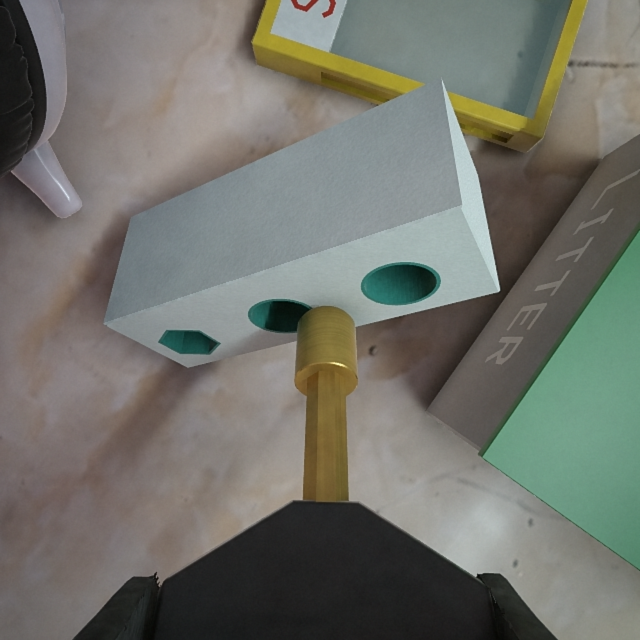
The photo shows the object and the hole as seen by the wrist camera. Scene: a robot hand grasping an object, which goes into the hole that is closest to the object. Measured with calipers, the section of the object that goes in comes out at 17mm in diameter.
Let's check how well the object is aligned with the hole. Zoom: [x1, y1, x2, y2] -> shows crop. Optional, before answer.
[220, 250, 520, 550]
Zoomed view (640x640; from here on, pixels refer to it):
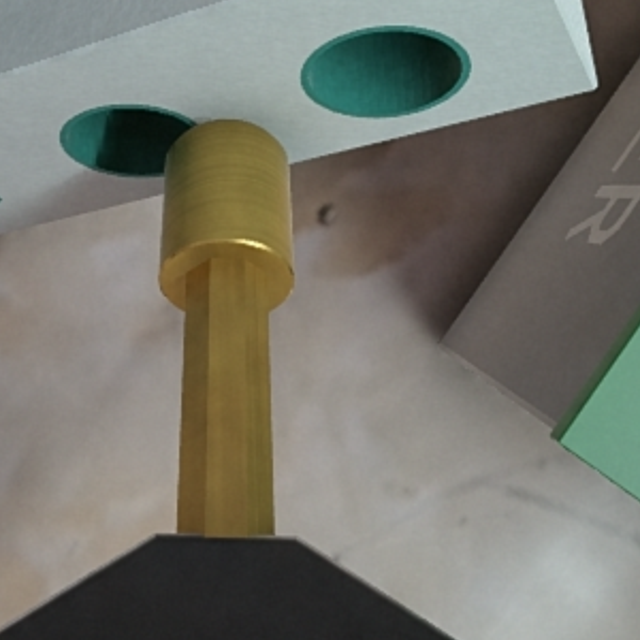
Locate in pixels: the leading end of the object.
(227, 155)
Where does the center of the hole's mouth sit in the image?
(134, 143)
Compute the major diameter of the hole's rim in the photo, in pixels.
136 px
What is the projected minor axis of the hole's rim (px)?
66 px
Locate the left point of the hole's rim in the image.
(66, 141)
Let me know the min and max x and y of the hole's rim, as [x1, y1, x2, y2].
[66, 108, 202, 174]
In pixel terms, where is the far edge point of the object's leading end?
(223, 194)
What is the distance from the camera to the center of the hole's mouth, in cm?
14.7 cm
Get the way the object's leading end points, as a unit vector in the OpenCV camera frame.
[0.01, -0.72, 0.70]
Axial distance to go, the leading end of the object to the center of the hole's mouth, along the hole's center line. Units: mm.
2 mm
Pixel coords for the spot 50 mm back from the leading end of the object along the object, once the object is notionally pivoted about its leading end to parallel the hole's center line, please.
(223, 534)
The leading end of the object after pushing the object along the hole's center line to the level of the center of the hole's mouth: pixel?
(227, 143)
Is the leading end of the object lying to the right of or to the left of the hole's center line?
right
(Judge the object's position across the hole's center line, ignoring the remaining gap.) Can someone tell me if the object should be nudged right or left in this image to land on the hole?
It should be nudged left.
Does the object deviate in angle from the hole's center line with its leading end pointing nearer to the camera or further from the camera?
further
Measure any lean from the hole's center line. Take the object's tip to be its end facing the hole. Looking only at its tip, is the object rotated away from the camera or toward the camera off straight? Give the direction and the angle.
Away from the camera, 15.1°
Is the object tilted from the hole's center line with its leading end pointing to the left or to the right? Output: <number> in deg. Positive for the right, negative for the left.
0.6
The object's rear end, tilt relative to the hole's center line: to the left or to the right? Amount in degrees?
left, 0.6 deg
